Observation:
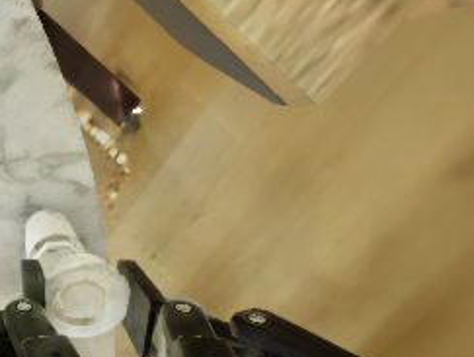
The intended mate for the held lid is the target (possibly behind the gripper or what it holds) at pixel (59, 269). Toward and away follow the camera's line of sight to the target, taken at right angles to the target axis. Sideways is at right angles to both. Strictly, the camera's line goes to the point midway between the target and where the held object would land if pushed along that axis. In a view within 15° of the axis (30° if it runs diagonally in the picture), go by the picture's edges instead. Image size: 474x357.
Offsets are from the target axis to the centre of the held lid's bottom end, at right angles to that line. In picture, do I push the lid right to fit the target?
No

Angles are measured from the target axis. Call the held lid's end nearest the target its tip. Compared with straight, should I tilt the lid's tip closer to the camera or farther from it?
Farther from the camera.

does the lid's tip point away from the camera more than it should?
no
